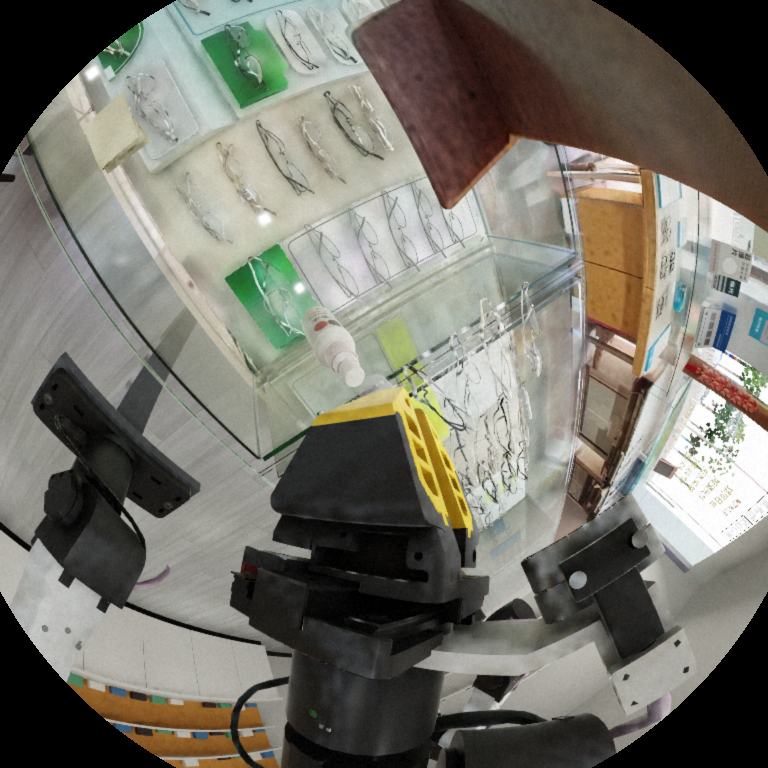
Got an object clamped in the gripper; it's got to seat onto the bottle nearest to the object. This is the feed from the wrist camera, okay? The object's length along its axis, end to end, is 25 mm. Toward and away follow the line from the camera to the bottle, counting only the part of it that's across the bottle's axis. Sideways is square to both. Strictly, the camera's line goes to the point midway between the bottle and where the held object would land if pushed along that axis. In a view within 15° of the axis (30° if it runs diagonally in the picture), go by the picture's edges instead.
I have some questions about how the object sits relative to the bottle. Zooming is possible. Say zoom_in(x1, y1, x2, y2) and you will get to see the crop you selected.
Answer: zoom_in(310, 320, 410, 420)
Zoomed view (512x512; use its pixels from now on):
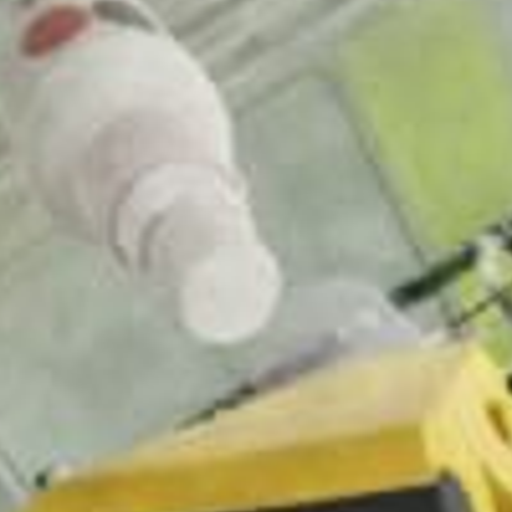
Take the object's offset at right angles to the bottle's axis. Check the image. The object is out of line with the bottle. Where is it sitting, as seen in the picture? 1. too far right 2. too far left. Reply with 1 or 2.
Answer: 1
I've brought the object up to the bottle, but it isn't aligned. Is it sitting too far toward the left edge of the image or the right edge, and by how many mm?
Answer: The right edge, 4.7 mm
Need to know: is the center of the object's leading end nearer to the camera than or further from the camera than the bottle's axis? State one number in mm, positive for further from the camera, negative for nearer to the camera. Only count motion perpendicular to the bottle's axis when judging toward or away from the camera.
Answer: -0.1
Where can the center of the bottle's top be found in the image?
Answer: [229, 297]
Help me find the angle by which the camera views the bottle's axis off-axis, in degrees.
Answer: 33 degrees
